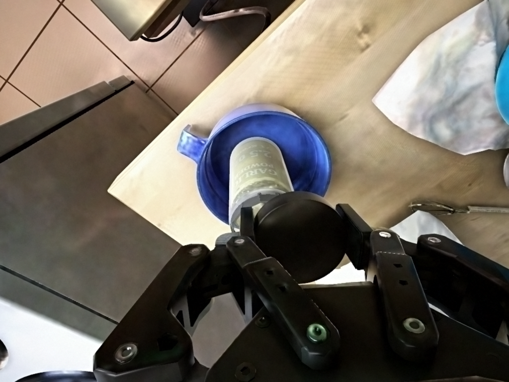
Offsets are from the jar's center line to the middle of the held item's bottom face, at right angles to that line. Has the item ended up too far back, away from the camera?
No

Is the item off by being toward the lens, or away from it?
Toward the lens, 6 mm.

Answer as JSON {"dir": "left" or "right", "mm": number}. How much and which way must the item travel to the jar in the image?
{"dir": "left", "mm": 17}

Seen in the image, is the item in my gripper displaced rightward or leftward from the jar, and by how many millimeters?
Rightward, 17 mm

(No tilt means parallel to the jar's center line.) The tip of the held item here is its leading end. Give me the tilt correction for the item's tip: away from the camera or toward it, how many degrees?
Toward the camera, 11°

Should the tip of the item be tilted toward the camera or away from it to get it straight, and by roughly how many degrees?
Toward the camera, 11°
